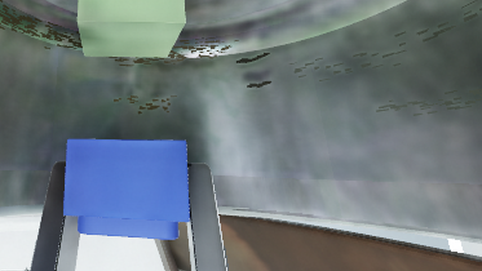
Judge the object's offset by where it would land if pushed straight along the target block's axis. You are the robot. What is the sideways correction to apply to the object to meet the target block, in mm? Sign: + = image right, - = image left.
-0.7 mm
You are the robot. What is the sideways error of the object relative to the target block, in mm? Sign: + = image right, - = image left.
+0.7 mm
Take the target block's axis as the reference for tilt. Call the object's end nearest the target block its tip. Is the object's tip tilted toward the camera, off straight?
Yes.
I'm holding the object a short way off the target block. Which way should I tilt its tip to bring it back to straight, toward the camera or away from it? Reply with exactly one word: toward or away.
away
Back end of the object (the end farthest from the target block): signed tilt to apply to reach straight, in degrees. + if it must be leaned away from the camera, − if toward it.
-3°
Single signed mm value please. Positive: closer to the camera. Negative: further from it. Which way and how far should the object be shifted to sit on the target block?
1.9
